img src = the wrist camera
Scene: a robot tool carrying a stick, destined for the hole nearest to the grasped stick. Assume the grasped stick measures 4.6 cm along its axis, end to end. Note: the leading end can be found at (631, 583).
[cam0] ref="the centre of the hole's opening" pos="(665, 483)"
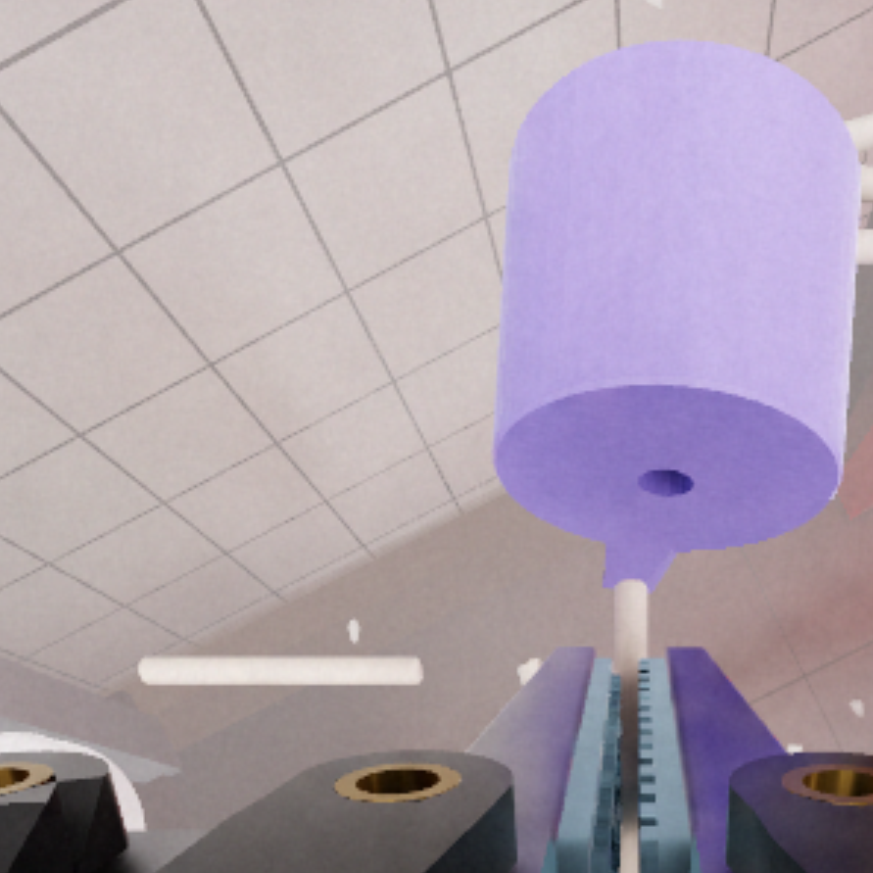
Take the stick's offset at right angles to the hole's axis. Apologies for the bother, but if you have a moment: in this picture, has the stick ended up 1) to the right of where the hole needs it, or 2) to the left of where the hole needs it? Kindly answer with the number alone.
2
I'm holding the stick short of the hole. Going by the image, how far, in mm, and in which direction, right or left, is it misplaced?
4 mm, left
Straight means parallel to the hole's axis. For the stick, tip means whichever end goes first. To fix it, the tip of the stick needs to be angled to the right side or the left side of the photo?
It needs to be angled to the right side.
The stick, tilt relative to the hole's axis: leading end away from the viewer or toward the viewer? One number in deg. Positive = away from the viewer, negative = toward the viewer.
2
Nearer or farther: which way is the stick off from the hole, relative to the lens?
Farther
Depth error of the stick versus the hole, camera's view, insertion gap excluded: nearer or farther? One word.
farther
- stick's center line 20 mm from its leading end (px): (630, 739)
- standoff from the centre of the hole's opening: 11 mm
